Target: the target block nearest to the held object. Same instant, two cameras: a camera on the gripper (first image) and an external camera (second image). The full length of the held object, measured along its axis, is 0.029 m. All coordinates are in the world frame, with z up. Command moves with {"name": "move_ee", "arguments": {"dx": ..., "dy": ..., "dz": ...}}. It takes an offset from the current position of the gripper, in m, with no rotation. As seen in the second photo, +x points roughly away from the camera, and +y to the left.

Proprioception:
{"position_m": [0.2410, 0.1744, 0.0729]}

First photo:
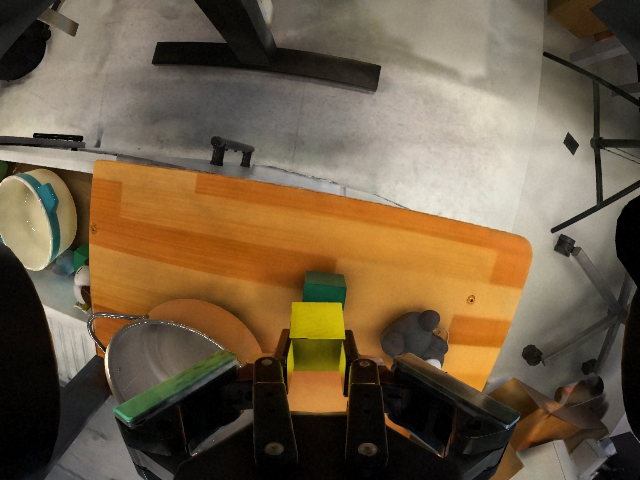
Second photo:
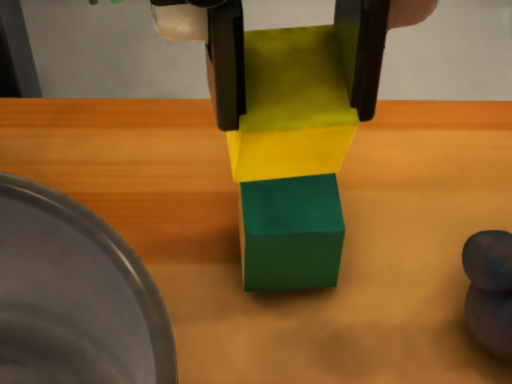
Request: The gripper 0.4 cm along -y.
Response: {"name": "move_ee", "arguments": {"dx": 0.0000, "dy": -0.0040, "dz": 0.0000}}
